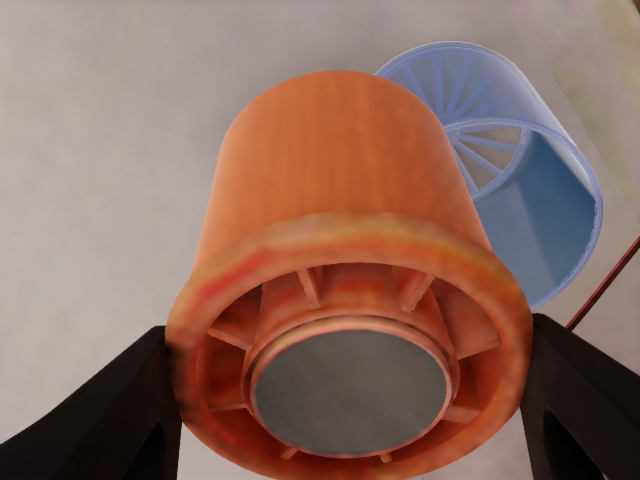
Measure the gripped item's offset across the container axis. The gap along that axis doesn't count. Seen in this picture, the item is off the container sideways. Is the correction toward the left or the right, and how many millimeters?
Toward the right, 27.5 mm
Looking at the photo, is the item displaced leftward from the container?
Yes
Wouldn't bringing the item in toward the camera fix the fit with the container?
No
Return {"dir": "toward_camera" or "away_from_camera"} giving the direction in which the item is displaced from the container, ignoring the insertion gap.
{"dir": "toward_camera"}
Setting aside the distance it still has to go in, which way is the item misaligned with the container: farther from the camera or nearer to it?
Nearer
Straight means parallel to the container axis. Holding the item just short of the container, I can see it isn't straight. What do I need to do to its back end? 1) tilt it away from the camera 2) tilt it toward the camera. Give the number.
2
